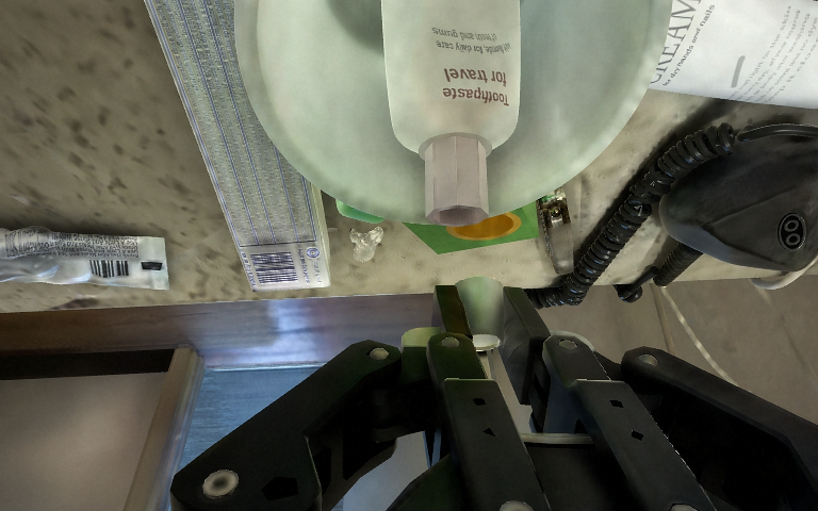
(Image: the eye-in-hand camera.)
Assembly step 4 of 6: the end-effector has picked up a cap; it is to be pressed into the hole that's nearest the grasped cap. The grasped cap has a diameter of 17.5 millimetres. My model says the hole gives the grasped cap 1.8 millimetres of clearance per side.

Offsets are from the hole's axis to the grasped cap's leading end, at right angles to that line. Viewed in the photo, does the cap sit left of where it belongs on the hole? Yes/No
Yes
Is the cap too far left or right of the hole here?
left
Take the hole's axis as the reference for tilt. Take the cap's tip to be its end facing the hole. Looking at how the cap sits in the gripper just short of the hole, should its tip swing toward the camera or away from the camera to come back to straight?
Its tip should swing 12° toward the camera.
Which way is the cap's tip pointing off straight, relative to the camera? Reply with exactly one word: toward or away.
away
